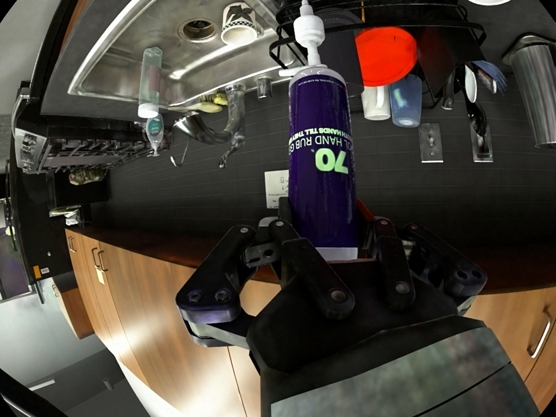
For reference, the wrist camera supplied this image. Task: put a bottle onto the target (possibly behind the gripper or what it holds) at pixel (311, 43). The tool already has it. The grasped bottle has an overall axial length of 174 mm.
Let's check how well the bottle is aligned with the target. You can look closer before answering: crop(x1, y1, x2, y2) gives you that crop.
crop(200, 10, 400, 210)
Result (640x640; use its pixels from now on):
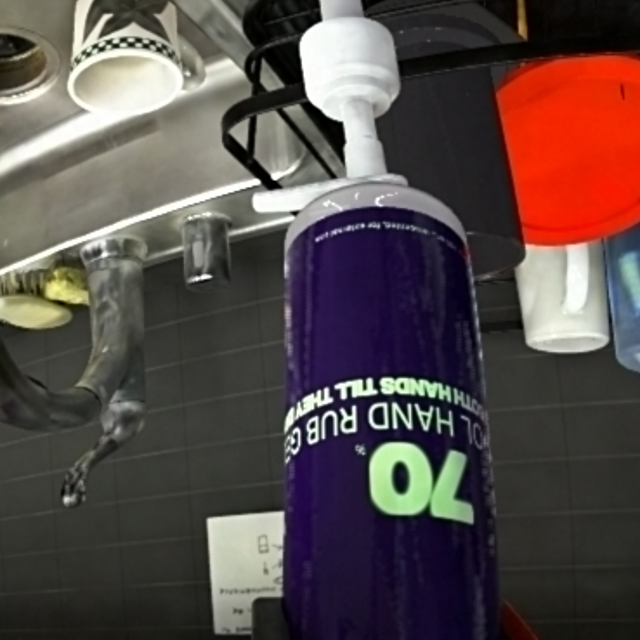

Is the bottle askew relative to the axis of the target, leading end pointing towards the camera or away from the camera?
away

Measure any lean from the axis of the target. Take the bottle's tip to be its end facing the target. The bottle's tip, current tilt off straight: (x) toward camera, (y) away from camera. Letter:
y

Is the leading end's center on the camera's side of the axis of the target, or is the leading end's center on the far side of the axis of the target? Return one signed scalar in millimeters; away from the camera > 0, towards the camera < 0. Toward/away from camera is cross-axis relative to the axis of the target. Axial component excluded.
0.6

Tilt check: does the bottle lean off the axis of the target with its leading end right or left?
right
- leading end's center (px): [374, 235]
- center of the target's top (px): [356, 106]
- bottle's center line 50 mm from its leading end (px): [385, 396]
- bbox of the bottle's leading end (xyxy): [291, 178, 458, 284]
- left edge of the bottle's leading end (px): [291, 242]
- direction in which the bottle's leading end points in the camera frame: [0.03, -0.98, 0.17]
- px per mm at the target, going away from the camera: 1.9
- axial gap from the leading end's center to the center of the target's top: 42.6 mm
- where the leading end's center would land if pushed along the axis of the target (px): [357, 107]
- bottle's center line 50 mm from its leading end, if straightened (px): [393, 415]
